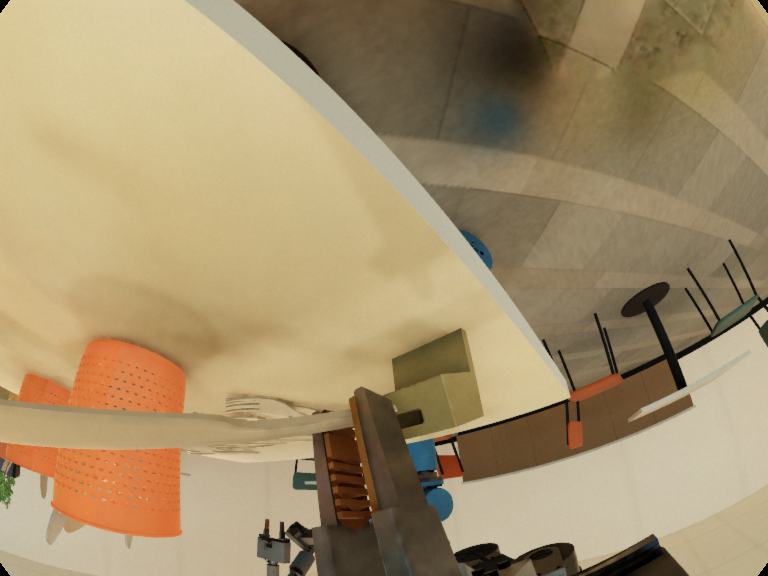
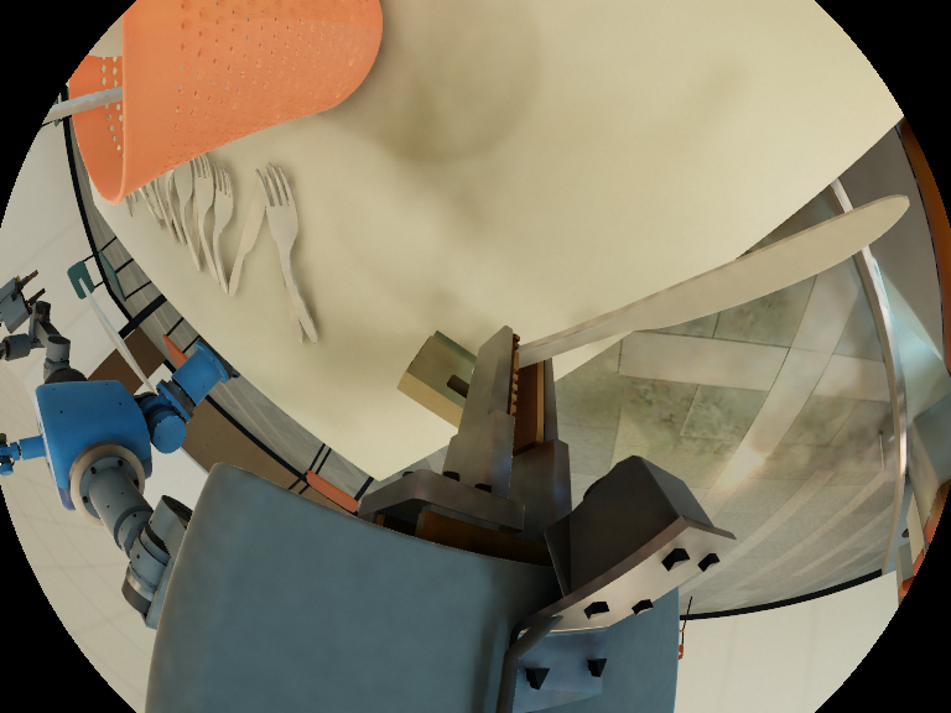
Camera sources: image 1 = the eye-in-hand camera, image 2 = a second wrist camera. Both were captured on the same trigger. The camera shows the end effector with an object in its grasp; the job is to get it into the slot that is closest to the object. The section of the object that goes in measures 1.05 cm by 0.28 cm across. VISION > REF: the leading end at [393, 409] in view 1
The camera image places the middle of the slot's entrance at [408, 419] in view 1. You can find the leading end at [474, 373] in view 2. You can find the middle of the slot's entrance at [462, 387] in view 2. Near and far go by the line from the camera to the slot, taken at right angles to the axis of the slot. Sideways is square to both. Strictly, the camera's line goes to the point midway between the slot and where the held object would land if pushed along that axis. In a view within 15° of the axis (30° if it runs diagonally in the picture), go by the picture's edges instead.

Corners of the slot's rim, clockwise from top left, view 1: [394, 415], [420, 407], [424, 422], [398, 429]
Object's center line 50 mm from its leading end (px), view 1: [316, 423]
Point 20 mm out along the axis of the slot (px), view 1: [379, 425]
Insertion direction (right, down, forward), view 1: [0.64, 0.18, 0.75]
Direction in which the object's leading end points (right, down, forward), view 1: [0.47, 0.24, 0.85]
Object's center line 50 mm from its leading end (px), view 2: [549, 346]
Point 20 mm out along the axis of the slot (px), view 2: [477, 374]
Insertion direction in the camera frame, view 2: [-0.35, 0.36, 0.86]
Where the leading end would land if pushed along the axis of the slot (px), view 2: [468, 379]
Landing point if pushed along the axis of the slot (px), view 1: [406, 407]

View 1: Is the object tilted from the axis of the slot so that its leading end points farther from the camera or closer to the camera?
Farther

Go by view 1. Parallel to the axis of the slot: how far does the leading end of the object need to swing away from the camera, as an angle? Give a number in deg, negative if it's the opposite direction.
-11.5

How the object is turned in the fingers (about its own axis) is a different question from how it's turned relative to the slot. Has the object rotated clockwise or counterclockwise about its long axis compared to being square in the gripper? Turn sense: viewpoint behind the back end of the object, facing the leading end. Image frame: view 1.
Counterclockwise

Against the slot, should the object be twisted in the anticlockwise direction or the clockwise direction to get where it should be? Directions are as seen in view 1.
clockwise
